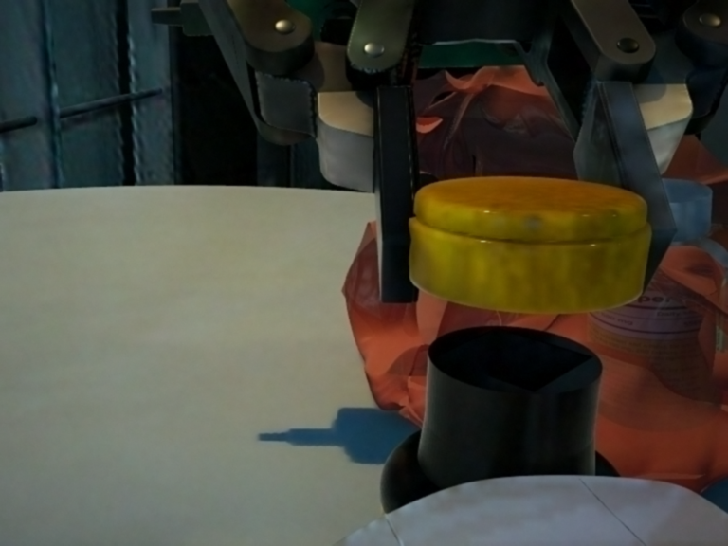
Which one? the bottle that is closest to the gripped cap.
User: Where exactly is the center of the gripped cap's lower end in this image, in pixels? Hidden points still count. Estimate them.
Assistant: (523, 278)
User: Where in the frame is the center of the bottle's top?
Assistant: (513, 356)
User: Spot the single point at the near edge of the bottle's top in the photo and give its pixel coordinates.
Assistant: (510, 393)
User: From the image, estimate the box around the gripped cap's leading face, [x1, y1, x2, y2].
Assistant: [409, 251, 642, 314]
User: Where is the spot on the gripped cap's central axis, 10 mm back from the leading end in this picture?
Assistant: (526, 222)
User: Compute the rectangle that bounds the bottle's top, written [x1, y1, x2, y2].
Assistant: [427, 325, 602, 394]
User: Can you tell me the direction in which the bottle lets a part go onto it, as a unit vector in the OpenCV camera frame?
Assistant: [-0.02, 0.95, 0.30]
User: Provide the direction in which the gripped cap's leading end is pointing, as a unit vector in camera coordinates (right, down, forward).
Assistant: [-0.01, 0.96, 0.26]
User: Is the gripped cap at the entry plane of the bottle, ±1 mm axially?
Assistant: No
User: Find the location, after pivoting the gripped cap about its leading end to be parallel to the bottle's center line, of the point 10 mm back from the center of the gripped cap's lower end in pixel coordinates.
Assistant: (527, 223)
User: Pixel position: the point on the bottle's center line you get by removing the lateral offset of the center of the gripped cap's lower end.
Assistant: (520, 274)
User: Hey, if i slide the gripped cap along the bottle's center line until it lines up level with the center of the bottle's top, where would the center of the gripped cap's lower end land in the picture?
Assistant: (516, 361)
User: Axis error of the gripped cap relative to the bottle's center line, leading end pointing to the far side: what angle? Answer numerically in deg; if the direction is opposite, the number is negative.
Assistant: -2
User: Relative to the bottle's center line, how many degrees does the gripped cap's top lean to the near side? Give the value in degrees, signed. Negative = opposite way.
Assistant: -2
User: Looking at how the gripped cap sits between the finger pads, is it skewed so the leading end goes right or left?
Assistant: Left
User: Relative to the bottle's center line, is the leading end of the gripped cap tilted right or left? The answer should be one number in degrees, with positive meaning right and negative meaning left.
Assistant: 1
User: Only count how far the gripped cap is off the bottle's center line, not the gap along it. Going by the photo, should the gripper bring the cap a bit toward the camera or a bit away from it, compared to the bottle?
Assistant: A bit away from the camera, 2 mm.
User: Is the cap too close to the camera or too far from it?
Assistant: Too close
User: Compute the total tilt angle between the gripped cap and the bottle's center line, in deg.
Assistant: 2
